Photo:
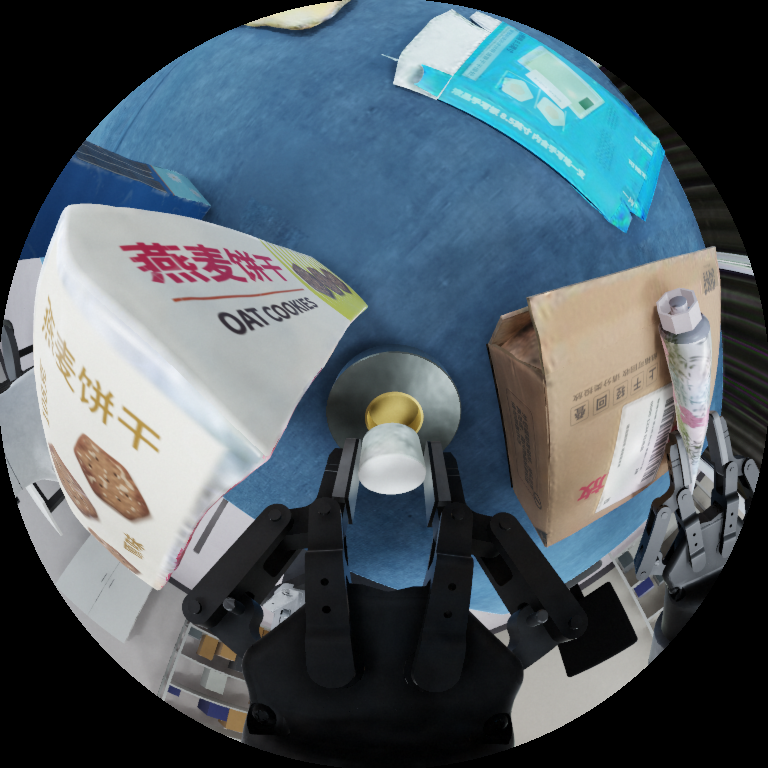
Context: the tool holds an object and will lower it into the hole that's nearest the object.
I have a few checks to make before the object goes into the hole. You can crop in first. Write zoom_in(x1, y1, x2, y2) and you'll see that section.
zoom_in(330, 380, 450, 500)
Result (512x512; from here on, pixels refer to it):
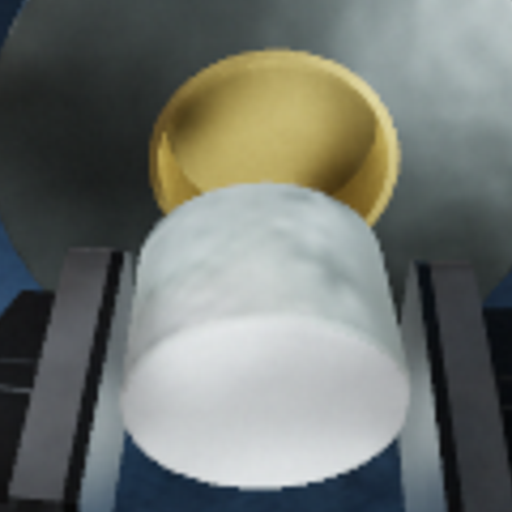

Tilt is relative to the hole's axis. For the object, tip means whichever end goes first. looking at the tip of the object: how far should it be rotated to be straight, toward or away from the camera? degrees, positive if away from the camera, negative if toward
+13°

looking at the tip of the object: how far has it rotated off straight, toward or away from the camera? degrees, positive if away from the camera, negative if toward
-13°

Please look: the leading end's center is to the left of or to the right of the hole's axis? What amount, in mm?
2 mm left

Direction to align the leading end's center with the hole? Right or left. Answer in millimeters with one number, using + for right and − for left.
2
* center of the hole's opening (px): (274, 164)
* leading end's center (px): (260, 267)
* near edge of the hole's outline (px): (269, 59)
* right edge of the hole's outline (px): (388, 159)
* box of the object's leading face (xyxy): [138, 179, 380, 343]
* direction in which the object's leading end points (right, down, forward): [-0.01, -0.57, 0.82]
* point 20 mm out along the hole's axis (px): (278, 237)
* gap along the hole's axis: 27 mm
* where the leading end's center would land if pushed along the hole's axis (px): (257, 164)
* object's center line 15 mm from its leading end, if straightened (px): (262, 339)
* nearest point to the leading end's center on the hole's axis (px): (279, 267)
